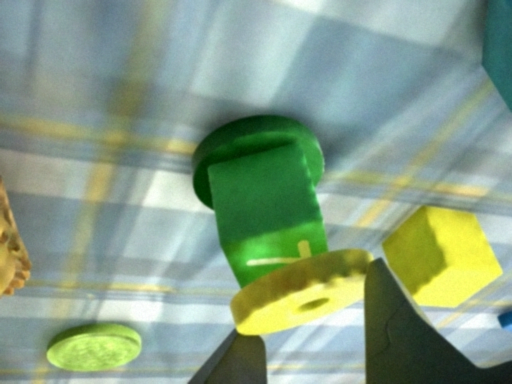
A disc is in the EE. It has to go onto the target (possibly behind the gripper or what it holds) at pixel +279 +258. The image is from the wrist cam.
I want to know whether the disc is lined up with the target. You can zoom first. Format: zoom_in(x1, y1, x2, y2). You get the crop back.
zoom_in(190, 154, 420, 384)
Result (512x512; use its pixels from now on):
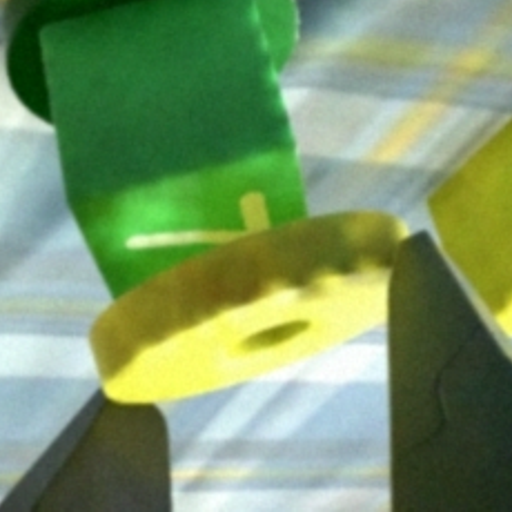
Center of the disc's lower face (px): (246,283)
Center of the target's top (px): (199,233)
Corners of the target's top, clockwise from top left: (63,205), (298,145), (318,257), (114,308)
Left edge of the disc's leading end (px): (88,341)
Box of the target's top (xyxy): [63, 145, 318, 308]
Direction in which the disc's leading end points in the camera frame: [-0.32, -0.86, 0.41]
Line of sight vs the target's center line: 60°
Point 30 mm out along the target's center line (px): (248,446)
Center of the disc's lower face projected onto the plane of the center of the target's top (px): (233,231)
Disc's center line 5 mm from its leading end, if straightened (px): (254,317)

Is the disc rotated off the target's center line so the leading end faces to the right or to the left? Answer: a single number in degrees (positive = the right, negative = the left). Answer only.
-7

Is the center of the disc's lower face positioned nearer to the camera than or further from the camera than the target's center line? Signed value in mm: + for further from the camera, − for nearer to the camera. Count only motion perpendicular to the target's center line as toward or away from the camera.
1.6

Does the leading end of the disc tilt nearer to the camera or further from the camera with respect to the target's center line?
Nearer

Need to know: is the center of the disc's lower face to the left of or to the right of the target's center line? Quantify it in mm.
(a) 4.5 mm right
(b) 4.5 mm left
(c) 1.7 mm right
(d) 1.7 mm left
a

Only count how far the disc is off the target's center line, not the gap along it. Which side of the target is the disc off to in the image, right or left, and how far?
Right, 4.5 mm
